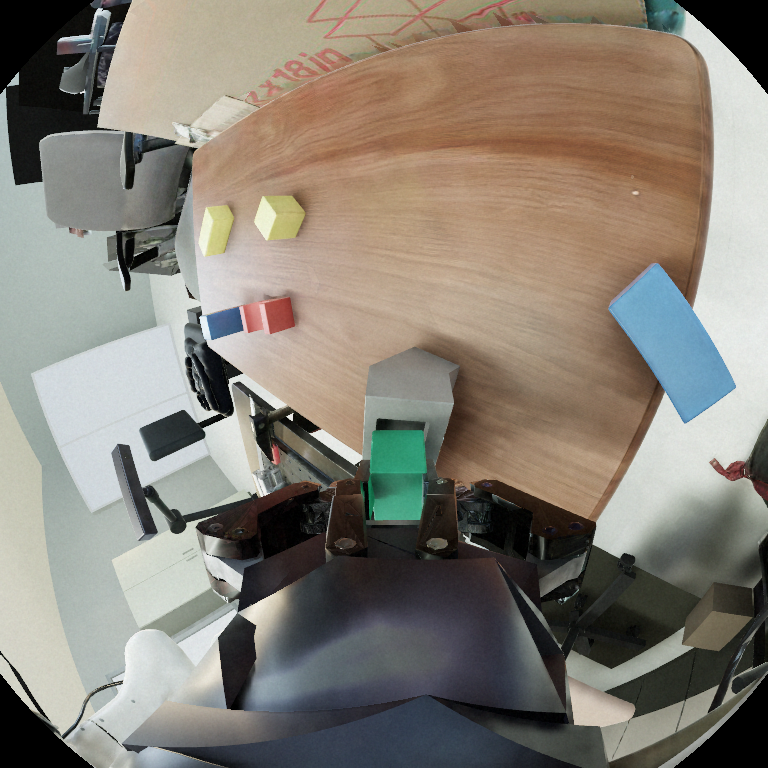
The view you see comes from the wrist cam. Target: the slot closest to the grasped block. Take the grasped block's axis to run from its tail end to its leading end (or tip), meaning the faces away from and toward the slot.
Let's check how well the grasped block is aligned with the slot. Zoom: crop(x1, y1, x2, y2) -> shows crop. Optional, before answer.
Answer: crop(330, 380, 470, 520)
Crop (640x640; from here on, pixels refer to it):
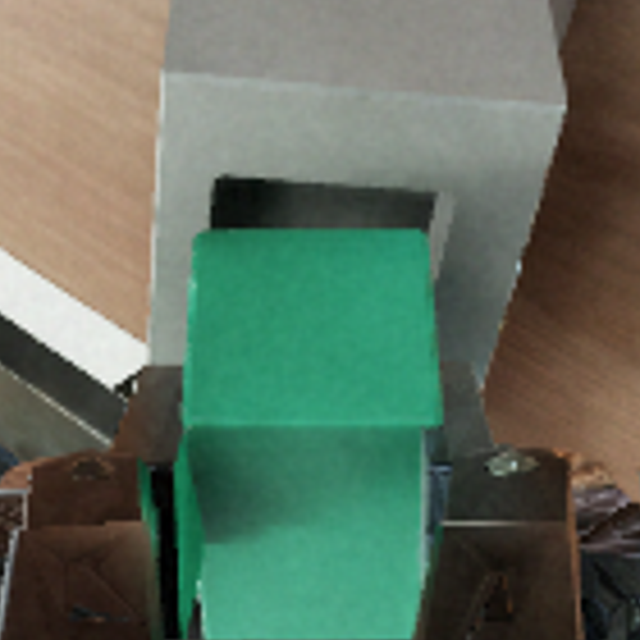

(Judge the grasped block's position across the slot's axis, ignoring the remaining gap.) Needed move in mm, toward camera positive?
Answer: 2 mm

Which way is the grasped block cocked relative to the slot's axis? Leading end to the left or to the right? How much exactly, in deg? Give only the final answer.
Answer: left, 0.7 degrees

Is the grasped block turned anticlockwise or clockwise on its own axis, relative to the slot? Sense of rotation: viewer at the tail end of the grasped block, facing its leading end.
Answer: anticlockwise

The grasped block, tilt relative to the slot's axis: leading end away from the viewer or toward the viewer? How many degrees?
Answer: toward, 1.2 degrees

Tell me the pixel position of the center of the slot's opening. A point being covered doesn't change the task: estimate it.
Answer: [308, 343]

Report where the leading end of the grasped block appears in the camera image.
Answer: [310, 376]

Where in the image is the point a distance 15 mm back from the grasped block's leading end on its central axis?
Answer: [309, 469]

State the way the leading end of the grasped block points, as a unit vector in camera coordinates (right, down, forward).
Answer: [0.03, -0.64, 0.77]

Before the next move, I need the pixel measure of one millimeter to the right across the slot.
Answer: 7.5

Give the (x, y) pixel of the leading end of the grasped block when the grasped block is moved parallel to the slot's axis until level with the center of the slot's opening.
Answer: [310, 352]

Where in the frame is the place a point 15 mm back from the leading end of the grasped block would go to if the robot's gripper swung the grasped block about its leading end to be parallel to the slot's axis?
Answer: [308, 468]
